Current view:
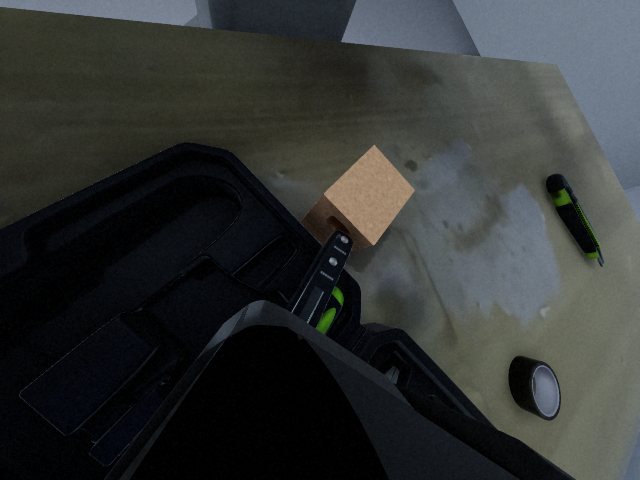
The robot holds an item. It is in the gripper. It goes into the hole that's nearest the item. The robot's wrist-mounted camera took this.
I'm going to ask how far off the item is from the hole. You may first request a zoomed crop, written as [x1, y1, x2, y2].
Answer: [240, 170, 390, 320]
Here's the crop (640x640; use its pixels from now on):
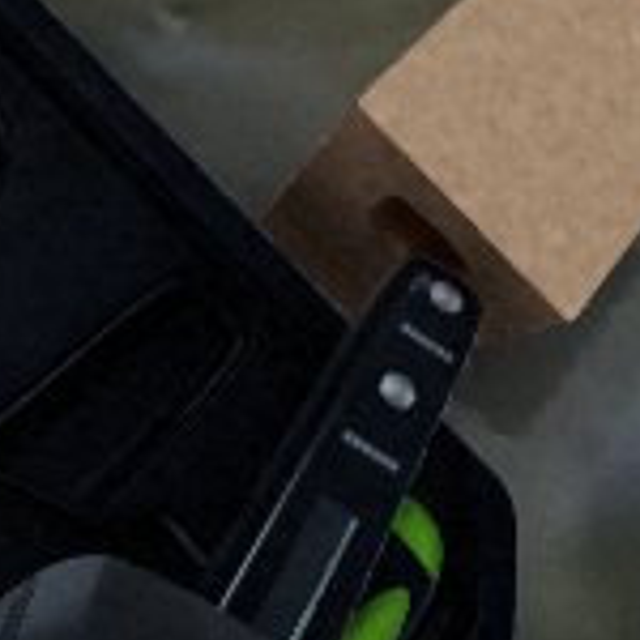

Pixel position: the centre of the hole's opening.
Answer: (420, 244)

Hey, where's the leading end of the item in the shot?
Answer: (443, 275)

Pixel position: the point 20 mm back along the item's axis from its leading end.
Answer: (380, 396)

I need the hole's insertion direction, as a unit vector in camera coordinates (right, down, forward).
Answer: [0.62, -0.69, 0.37]

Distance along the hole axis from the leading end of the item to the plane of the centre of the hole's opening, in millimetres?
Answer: 3.1 mm

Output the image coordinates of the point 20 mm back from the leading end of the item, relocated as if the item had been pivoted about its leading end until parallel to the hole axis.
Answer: (356, 377)

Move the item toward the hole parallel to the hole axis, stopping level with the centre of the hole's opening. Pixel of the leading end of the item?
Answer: (455, 260)

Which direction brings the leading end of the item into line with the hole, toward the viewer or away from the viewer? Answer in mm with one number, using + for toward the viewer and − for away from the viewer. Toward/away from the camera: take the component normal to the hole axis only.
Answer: -3.3

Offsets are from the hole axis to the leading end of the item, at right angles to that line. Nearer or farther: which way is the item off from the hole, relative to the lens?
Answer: Nearer

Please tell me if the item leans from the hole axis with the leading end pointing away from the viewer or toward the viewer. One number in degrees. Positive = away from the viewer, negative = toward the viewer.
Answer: -1.7
